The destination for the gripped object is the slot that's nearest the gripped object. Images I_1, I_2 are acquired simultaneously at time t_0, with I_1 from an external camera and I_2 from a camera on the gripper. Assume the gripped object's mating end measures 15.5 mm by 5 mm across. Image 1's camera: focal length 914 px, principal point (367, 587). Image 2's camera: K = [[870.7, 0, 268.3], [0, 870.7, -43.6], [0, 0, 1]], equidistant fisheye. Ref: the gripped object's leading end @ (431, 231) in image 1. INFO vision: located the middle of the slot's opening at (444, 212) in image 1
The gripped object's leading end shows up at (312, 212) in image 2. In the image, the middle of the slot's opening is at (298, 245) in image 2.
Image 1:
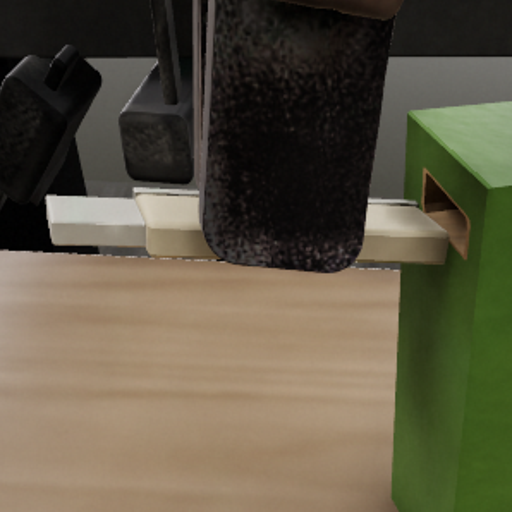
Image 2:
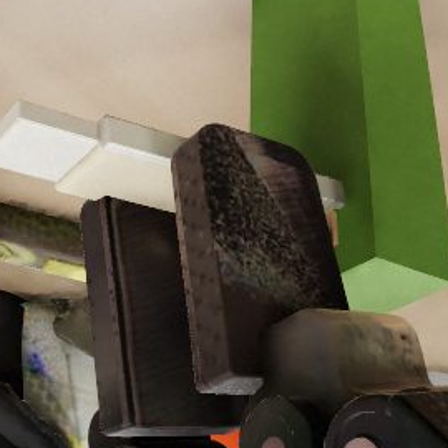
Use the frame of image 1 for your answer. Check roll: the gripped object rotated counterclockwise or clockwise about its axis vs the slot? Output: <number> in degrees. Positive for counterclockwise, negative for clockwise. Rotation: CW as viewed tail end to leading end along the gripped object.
6
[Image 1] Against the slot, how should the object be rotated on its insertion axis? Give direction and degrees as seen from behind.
Clockwise 6°
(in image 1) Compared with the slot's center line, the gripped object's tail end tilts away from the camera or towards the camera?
towards
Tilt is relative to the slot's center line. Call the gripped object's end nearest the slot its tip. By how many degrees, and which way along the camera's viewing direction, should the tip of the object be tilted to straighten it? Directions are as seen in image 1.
3° toward the camera
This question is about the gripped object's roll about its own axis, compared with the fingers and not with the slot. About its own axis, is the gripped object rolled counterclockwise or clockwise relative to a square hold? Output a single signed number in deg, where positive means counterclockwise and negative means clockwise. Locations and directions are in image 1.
1
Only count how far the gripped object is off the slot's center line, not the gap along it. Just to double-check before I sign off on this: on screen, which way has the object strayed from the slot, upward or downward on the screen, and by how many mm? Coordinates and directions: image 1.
Downward, 2.4 mm
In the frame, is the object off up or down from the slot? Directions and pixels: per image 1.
down
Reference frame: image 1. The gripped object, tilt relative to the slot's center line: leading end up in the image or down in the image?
down
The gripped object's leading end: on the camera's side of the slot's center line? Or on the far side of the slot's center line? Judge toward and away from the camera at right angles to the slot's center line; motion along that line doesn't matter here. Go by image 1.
far side
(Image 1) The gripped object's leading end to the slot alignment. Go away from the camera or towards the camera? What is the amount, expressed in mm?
towards, 5.5 mm
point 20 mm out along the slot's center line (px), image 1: (313, 228)
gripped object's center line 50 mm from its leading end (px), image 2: (36, 143)
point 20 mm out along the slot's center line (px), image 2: (199, 208)
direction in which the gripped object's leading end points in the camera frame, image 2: [0.76, 0.34, 0.56]
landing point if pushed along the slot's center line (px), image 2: (314, 212)
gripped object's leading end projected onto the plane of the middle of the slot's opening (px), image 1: (432, 231)
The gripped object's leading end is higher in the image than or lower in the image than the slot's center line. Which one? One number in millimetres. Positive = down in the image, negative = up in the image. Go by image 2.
-5.9
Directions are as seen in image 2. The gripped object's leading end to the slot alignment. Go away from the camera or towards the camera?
away
